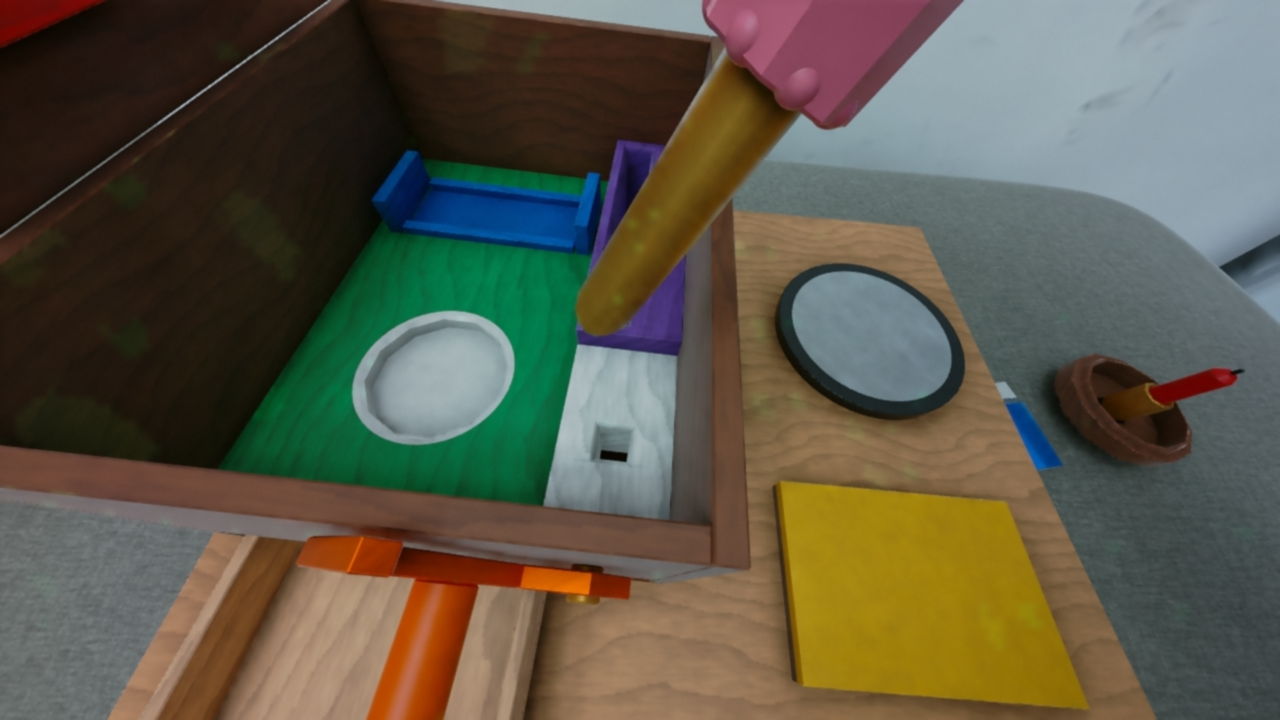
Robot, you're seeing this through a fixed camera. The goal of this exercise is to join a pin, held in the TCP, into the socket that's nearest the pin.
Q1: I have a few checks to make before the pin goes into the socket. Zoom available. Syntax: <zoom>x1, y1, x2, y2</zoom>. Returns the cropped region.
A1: <zoom>300, 50, 740, 490</zoom>
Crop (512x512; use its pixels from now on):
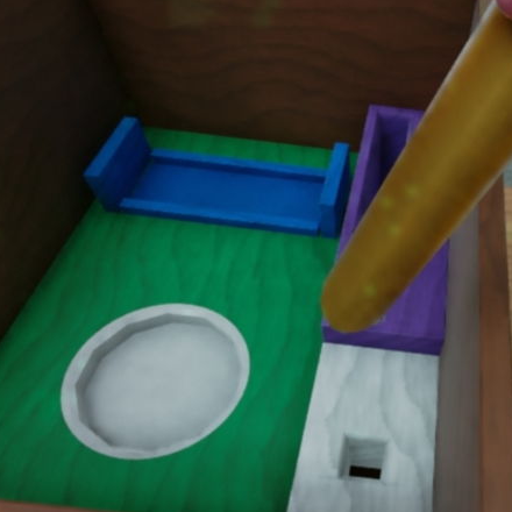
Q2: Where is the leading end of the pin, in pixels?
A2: [338, 320]
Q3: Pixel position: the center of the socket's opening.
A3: [364, 457]
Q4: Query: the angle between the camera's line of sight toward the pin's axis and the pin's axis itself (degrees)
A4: 43 degrees
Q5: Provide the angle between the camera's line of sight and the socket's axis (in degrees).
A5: 19 degrees
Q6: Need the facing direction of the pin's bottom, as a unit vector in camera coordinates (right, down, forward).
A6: [-0.48, 0.49, 0.73]
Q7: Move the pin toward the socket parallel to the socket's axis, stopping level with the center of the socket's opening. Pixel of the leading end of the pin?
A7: [347, 458]
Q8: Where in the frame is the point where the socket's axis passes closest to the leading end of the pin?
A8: [369, 319]
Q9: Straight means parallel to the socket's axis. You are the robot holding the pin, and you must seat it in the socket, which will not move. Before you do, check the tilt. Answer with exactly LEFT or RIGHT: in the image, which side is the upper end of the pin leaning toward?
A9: RIGHT
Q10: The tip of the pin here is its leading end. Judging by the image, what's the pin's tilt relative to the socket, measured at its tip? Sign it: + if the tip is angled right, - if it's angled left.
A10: -25°
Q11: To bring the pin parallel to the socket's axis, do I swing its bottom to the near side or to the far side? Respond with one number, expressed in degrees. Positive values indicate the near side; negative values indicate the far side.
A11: -1
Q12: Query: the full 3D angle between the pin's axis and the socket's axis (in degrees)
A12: 25 degrees
